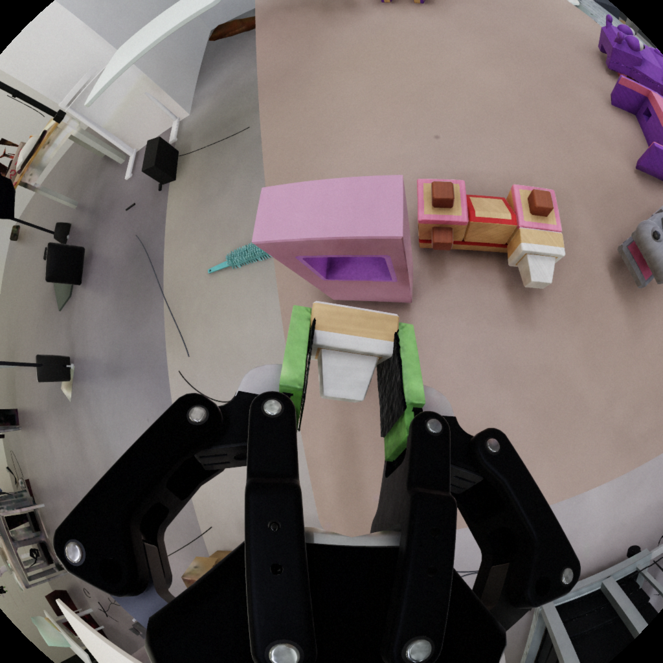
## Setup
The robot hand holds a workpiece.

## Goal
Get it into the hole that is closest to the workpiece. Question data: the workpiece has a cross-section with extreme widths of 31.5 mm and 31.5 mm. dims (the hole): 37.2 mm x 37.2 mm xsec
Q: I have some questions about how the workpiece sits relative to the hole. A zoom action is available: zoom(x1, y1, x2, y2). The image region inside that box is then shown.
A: zoom(190, 130, 470, 410)
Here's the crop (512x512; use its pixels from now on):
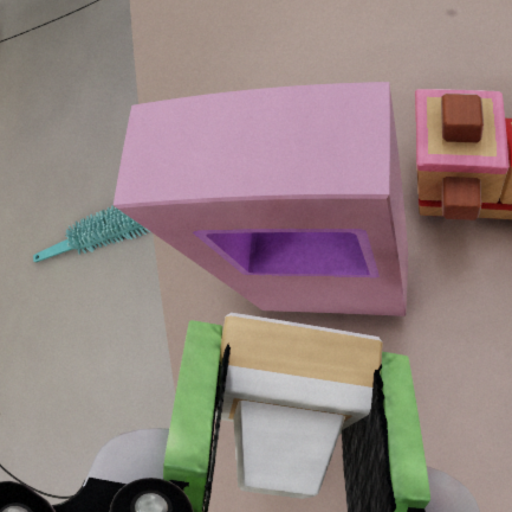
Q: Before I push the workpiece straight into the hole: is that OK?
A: No. Tilt the workpiece's tail end 2° right and 11° farther from the camera, pivoting on its leading end. Roll it 21° counterclockwise, as seen from its tail end. Shift the workpiece 21 mm farther from the camera. Then slide it straight in.
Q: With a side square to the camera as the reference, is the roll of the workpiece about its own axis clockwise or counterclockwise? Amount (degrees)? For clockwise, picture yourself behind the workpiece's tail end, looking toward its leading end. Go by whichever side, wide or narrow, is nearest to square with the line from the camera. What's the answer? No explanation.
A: clockwise, 7°
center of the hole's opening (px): [294, 255]
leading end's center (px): [294, 347]
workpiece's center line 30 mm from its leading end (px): [277, 484]
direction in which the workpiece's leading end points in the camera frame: [0.13, -0.95, 0.27]
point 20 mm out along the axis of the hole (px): [288, 329]
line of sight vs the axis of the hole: 73°
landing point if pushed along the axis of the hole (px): [302, 229]
